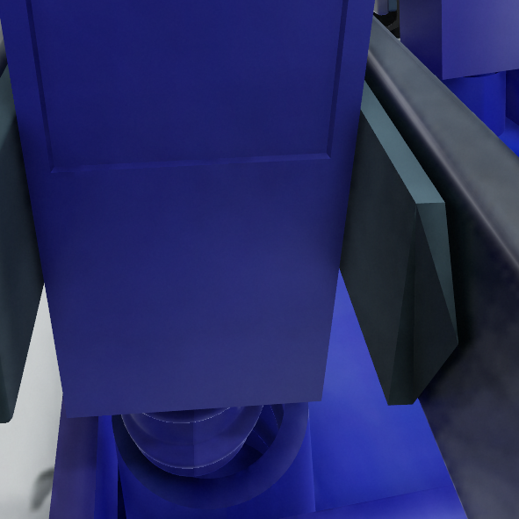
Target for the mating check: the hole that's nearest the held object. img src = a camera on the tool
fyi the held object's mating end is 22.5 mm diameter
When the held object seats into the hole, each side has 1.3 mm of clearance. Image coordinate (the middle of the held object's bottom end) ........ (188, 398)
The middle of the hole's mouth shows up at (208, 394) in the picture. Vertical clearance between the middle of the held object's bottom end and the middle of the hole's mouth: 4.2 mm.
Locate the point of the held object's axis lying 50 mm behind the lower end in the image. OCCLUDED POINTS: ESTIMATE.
(183, 153)

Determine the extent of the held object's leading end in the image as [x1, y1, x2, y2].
[124, 332, 254, 480]

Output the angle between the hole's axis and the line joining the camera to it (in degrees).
40°

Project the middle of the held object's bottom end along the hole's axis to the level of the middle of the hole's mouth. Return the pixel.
(191, 420)

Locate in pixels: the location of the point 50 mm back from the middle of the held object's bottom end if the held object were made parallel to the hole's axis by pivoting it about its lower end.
(154, 109)

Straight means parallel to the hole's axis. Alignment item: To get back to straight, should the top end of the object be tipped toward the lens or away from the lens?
The top end should be tipped 12° away from the lens.

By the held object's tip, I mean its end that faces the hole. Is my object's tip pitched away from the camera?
Yes.

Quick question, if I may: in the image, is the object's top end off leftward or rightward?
It is off 4° rightward.

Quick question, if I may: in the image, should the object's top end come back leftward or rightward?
It should come back 4° leftward.

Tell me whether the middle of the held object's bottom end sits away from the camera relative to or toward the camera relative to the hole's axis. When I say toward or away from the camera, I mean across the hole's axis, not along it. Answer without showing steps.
toward

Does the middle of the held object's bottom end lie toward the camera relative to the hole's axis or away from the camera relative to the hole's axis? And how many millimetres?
toward, 4 mm

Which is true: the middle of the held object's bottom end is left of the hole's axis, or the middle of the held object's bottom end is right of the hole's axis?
left

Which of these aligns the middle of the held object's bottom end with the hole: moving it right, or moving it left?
right
